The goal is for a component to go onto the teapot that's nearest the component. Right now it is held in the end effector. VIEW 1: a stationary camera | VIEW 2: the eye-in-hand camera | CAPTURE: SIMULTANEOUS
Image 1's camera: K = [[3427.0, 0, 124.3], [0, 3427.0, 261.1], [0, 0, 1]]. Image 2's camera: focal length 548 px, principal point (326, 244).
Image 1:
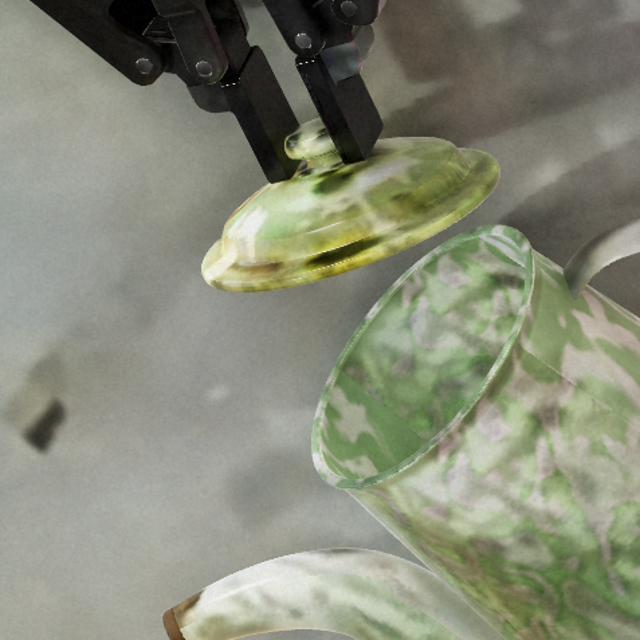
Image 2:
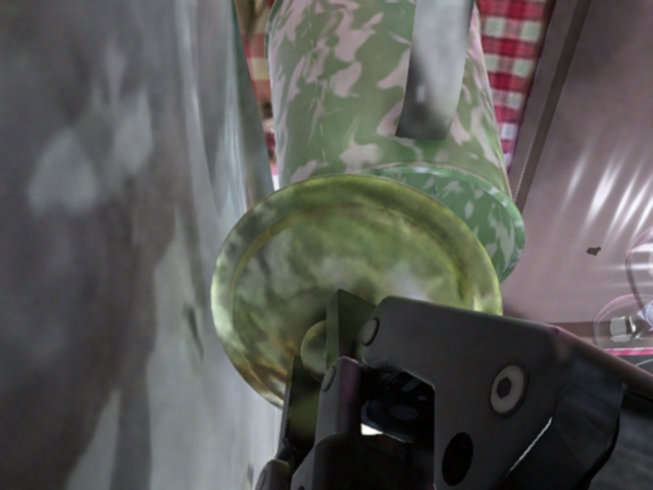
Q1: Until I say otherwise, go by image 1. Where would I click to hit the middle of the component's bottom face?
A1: (352, 224)
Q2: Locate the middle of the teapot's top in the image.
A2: (419, 353)
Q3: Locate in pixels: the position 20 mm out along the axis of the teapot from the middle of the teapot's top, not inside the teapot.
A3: (371, 316)
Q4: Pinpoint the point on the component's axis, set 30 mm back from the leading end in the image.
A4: (318, 134)
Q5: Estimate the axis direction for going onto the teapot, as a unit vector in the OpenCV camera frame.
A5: [0.74, 0.57, 0.35]
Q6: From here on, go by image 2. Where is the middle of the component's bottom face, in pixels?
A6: (351, 310)
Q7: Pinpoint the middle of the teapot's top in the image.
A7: (400, 257)
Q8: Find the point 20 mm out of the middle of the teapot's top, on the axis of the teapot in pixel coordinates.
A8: (406, 297)
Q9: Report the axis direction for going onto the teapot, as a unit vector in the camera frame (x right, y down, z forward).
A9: [-0.02, -0.74, 0.67]
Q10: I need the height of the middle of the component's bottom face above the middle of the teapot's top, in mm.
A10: 35 mm
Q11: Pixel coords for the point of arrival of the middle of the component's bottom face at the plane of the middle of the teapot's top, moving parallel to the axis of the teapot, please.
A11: (347, 235)
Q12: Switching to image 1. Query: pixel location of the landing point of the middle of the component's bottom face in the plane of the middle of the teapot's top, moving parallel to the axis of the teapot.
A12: (435, 291)
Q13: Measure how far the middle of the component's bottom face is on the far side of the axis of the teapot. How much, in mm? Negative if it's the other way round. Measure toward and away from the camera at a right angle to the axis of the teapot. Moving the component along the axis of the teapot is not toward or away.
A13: +19
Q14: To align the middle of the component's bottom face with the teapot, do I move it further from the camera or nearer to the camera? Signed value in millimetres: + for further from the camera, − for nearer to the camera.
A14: -19
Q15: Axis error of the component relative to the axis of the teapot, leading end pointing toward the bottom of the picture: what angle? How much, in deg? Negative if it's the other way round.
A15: +30
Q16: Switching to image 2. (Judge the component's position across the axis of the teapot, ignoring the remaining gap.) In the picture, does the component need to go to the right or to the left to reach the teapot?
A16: It needs to go to the right.
